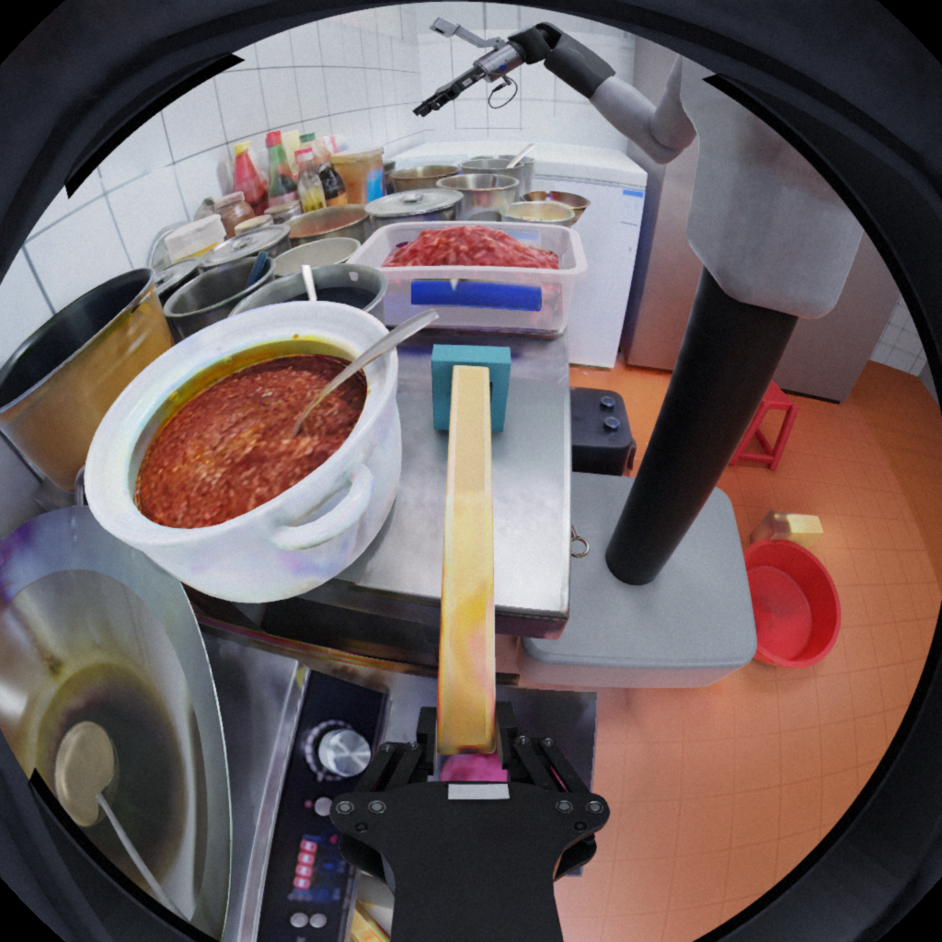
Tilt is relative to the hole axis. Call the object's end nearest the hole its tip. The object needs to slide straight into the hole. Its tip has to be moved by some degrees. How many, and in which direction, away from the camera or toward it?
5 degrees, away from the camera.
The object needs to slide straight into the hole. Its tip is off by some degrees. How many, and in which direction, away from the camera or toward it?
5 degrees, toward the camera.
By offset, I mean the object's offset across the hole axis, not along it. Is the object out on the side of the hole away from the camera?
No
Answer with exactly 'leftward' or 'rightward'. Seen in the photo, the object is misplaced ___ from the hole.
leftward
